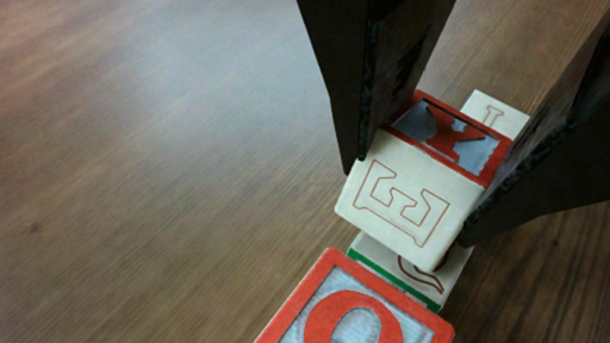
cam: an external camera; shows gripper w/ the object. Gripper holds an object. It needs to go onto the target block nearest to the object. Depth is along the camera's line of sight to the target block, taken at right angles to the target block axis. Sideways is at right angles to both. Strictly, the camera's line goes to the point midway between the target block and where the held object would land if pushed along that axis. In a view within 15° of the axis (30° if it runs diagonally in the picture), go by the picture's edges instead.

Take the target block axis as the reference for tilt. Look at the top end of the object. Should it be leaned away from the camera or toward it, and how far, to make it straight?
Toward the camera, 16 degrees

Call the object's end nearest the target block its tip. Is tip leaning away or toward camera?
toward

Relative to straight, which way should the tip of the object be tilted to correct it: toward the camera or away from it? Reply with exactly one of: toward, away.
away

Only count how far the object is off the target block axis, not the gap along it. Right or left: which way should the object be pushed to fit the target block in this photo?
It should be pushed to the right.

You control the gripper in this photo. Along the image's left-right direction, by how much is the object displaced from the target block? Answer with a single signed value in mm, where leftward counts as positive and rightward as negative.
+7.4 mm

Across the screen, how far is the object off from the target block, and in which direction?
7.4 mm to the left
